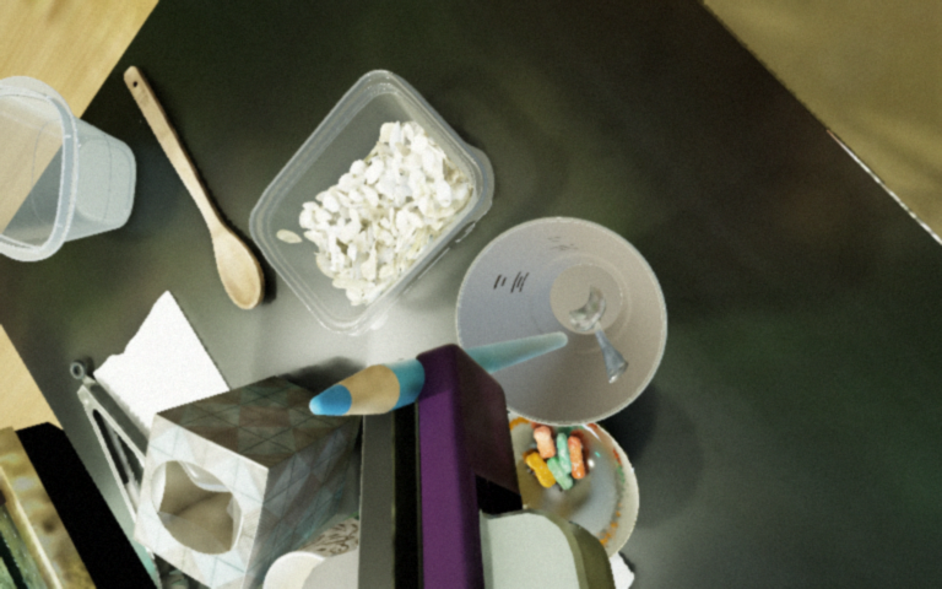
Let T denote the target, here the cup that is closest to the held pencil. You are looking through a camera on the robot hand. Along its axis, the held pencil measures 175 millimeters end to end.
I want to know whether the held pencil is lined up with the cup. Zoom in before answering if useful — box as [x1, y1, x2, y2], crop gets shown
[330, 110, 770, 550]
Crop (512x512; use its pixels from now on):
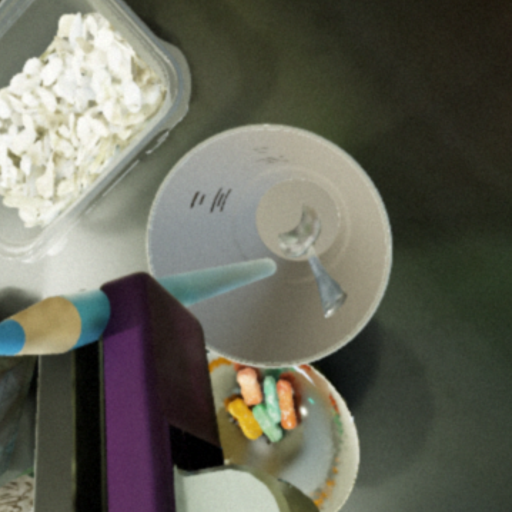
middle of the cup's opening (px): (260, 247)
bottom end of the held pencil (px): (267, 266)
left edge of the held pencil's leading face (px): (259, 266)
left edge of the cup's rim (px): (149, 243)
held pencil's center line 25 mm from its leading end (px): (256, 269)
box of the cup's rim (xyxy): [150, 129, 386, 363]
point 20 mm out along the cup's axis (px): (252, 254)
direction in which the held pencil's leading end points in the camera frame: [0.34, 0.04, 0.94]
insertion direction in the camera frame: [0.31, -0.06, 0.95]
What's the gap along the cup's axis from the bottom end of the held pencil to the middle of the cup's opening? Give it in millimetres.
Can't tell exactly when looking along the axis: roughly 0 to 18 mm. A side view would help.
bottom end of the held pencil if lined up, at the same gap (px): (259, 248)
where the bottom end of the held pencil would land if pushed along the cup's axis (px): (269, 265)
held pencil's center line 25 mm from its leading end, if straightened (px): (258, 277)
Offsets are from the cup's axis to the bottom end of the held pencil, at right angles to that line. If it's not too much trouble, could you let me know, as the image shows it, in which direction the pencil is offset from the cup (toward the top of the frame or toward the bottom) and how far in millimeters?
Toward the bottom of the frame, 7.0 mm
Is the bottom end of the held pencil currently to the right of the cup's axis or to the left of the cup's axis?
right
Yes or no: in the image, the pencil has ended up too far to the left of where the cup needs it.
No
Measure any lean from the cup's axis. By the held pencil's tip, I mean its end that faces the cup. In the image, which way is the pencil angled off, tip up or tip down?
Tip down
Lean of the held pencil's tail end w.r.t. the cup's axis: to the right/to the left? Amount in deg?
1.6 degrees left
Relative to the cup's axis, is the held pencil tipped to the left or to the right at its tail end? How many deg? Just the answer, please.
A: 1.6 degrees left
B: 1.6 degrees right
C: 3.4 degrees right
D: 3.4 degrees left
A
